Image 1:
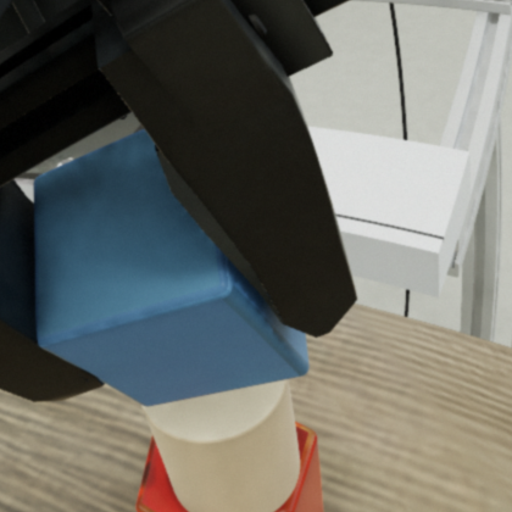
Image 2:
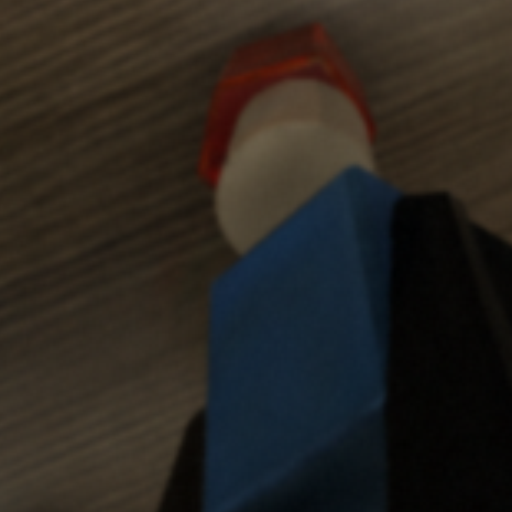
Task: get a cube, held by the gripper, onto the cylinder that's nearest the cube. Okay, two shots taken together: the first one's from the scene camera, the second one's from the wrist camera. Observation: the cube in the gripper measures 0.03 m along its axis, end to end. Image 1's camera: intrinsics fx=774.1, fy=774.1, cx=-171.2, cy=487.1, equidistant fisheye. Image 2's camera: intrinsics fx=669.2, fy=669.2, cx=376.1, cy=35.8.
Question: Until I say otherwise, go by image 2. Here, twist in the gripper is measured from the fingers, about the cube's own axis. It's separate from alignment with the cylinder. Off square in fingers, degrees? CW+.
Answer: +6°
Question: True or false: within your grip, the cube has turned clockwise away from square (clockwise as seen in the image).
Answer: True
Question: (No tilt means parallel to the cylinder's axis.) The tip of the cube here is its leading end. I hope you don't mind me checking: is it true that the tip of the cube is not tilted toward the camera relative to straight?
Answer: No
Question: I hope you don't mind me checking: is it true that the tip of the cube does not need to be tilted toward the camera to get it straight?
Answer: Yes
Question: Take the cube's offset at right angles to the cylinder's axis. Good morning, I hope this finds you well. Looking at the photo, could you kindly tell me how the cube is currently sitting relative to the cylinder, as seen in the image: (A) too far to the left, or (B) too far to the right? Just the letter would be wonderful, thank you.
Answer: B
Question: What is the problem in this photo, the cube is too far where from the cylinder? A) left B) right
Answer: B
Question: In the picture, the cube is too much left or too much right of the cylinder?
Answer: Too much right
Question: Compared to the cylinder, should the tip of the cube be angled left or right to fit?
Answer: Right.
